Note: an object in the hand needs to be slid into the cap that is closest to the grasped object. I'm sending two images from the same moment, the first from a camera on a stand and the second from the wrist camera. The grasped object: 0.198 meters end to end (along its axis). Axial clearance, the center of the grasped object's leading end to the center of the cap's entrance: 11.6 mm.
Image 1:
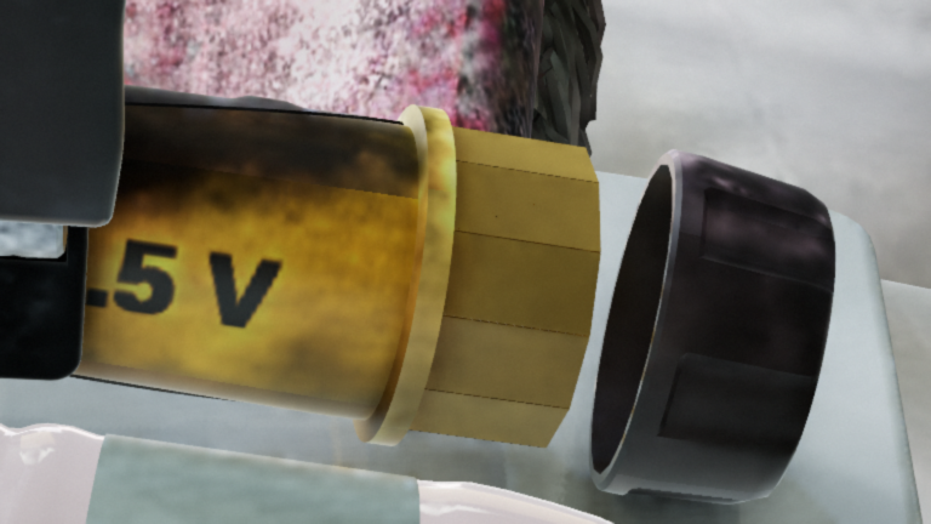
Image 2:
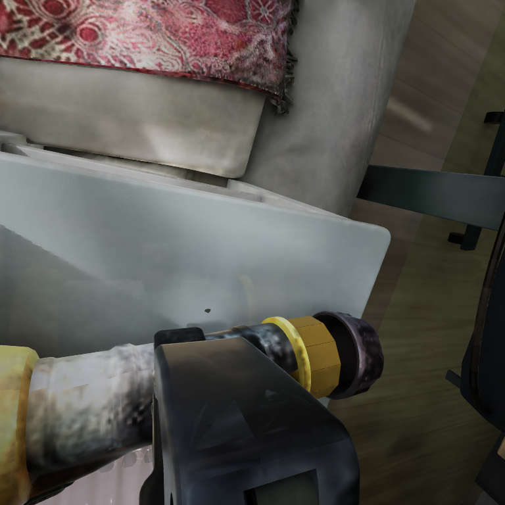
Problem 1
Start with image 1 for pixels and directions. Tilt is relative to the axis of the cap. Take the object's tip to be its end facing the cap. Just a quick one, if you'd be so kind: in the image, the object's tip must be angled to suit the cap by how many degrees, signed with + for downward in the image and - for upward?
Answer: +3.8°

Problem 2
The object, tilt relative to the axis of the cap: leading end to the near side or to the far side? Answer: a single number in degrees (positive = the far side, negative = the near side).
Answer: 7.3

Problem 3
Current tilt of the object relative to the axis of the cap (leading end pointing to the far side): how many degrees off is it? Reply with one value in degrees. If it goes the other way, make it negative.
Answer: 7.3
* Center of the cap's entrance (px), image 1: (630, 318)
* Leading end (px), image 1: (556, 298)
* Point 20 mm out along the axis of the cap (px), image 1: (500, 290)
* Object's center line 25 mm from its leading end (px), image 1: (392, 274)
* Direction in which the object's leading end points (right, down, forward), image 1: [0.97, 0.14, 0.21]
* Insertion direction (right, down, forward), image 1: [0.97, 0.21, 0.08]
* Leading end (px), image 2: (312, 354)
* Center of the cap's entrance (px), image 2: (326, 353)
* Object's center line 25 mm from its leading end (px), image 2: (277, 362)
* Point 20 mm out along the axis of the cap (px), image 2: (301, 354)
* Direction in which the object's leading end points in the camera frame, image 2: [0.88, -0.02, 0.47]
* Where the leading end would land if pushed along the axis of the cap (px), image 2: (327, 353)
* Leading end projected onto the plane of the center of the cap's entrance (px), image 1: (631, 314)
